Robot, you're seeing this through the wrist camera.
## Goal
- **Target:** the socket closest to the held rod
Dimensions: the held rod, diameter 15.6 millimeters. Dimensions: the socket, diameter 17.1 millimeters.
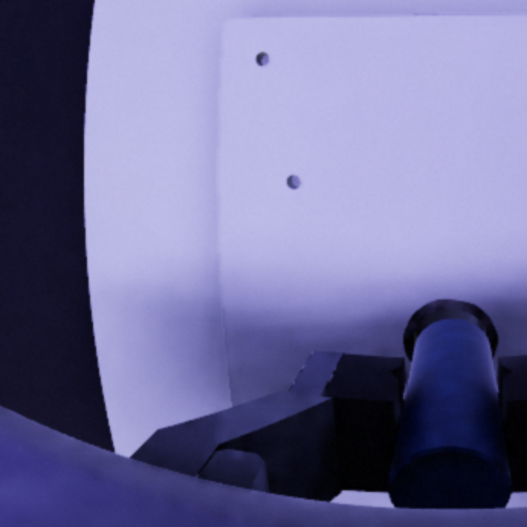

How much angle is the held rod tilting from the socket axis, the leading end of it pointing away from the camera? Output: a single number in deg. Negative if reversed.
-1

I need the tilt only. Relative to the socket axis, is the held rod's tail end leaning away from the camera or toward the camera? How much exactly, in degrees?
away, 1 deg

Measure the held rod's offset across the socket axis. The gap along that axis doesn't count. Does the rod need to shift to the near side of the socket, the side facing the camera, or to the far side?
far

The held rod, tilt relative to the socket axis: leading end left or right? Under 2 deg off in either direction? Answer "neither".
neither

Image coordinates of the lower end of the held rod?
(452, 350)

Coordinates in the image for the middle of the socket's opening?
(450, 342)

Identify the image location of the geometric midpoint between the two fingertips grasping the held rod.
(451, 388)

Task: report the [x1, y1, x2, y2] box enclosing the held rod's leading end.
[414, 318, 490, 382]

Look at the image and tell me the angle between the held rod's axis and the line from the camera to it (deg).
24 deg

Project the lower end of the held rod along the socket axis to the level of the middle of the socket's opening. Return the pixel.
(452, 328)

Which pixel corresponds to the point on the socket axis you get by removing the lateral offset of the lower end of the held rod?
(450, 365)

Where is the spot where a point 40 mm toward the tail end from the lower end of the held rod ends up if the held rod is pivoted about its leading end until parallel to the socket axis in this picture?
(452, 454)
